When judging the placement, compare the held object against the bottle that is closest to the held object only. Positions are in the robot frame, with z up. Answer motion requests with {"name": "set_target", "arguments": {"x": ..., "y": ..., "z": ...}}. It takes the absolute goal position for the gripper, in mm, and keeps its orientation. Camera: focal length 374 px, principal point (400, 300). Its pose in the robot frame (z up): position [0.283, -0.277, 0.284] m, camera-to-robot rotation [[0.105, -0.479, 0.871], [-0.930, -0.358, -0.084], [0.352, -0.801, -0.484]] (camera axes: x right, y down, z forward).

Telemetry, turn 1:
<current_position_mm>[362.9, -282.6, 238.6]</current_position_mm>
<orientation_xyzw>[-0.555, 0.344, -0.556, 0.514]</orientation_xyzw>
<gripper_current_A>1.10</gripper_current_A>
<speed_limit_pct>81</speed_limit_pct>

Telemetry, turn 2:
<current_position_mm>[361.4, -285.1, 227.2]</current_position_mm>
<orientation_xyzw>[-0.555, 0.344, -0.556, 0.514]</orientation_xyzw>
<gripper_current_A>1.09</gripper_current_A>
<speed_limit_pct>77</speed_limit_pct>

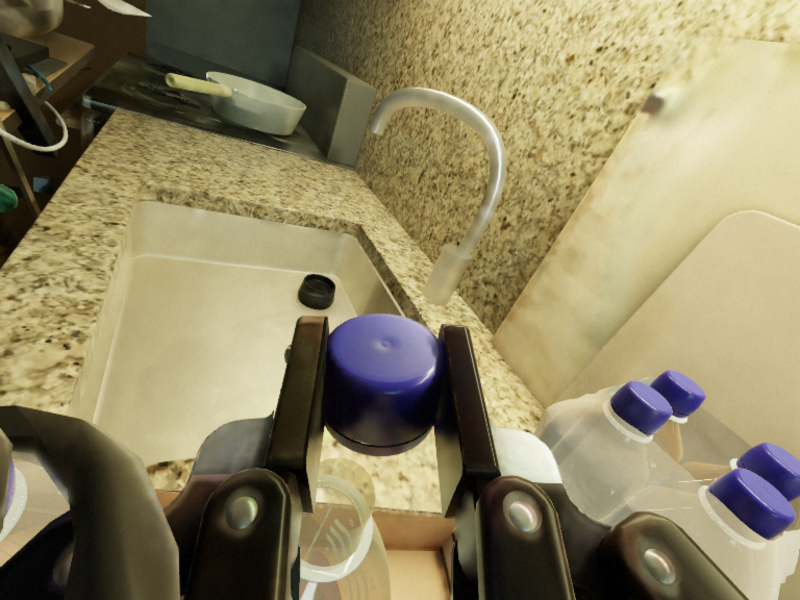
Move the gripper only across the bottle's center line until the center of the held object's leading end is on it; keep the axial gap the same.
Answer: {"name": "set_target", "arguments": {"x": 359.9, "y": -285.3, "z": 227.2}}

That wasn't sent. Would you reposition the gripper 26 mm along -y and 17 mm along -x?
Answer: {"name": "set_target", "arguments": {"x": 344.4, "y": -311.1, "z": 227.2}}

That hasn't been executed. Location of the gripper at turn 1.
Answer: [362.9, -282.6, 238.6]
